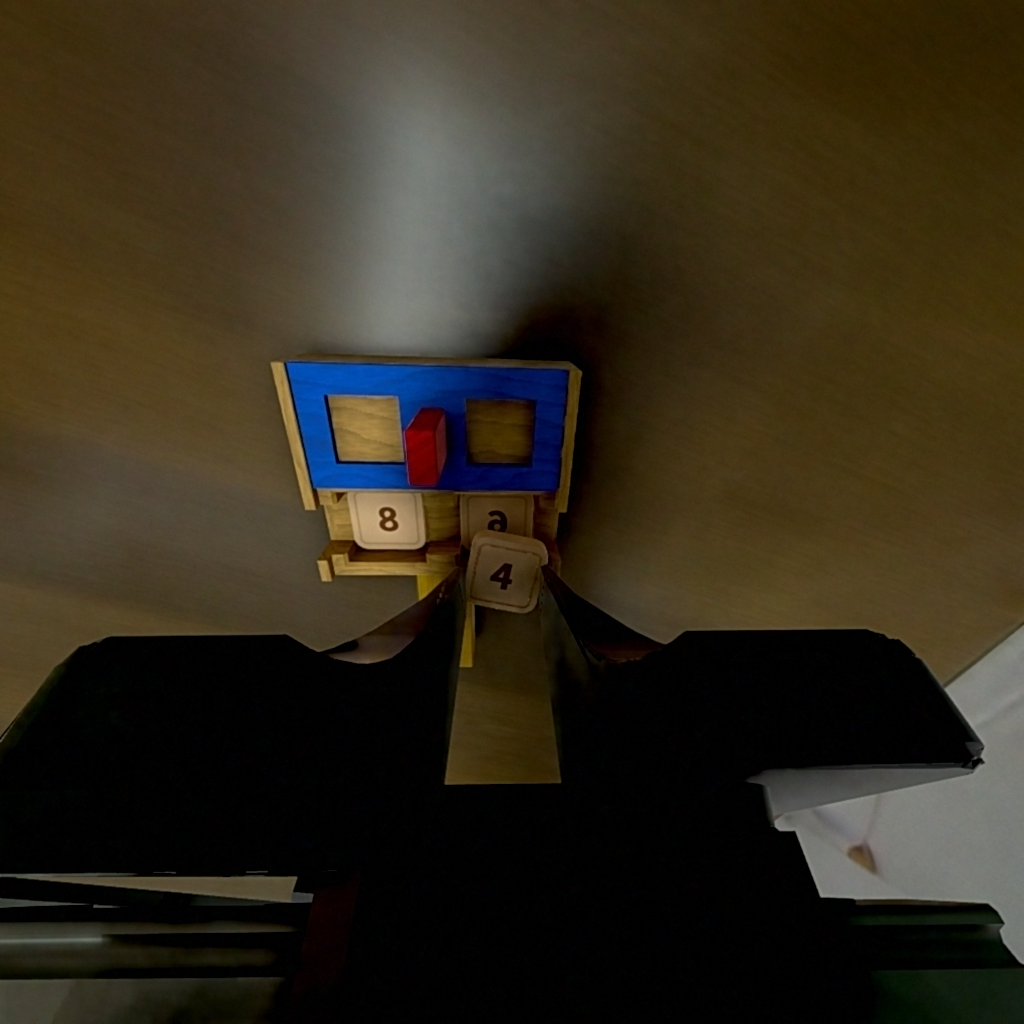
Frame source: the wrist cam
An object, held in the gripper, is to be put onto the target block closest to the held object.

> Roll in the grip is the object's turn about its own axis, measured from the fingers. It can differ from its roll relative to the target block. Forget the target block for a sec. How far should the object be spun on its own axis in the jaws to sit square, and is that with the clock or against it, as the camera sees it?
13 degrees against the clock
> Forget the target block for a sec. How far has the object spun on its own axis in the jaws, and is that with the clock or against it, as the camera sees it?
13 degrees with the clock
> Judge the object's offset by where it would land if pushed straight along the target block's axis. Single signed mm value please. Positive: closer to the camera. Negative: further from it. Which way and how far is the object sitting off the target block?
-14
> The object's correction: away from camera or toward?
Toward the camera.
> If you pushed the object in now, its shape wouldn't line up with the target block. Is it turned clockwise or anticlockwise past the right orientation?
It's turned clockwise past it.
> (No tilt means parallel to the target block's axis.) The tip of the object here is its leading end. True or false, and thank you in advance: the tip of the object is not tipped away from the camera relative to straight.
False
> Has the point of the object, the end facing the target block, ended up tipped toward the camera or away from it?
Away from it
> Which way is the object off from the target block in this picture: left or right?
right
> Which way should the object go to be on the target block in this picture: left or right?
left
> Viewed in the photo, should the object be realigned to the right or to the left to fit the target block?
Left
